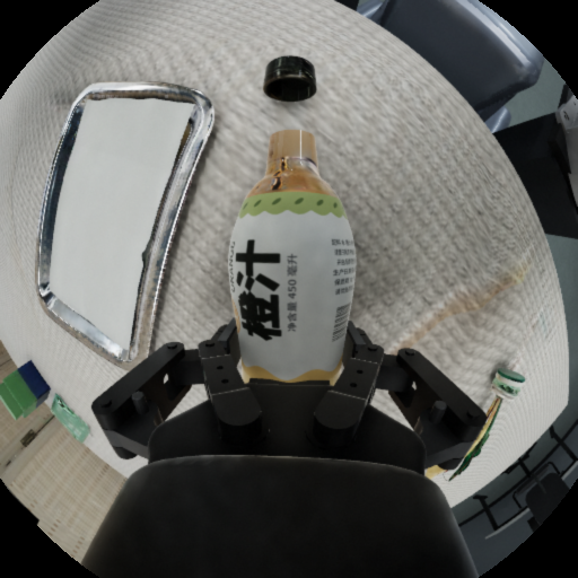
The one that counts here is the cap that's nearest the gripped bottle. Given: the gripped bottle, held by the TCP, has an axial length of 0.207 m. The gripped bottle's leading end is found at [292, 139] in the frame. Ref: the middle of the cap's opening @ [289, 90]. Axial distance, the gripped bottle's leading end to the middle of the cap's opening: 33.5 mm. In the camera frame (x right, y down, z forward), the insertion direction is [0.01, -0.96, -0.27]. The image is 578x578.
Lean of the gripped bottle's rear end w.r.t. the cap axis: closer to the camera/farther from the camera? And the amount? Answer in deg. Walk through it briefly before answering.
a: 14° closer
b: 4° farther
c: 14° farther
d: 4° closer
If it were straight, the gripped bottle would be seen about 69° from end-on
It's seen about 65° from end-on
Its rear end leans 69 - 65 = 4° closer to the camera, so its leading end points farther from the camera
Answer: d
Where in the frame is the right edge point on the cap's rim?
[314, 91]
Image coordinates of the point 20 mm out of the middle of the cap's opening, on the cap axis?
[289, 117]
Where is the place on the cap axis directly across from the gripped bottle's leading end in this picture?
[289, 138]
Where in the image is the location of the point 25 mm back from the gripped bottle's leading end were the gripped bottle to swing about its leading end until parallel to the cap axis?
[291, 179]
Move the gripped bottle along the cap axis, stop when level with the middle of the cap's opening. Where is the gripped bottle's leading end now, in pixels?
[292, 92]
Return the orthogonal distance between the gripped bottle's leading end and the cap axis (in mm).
2.7
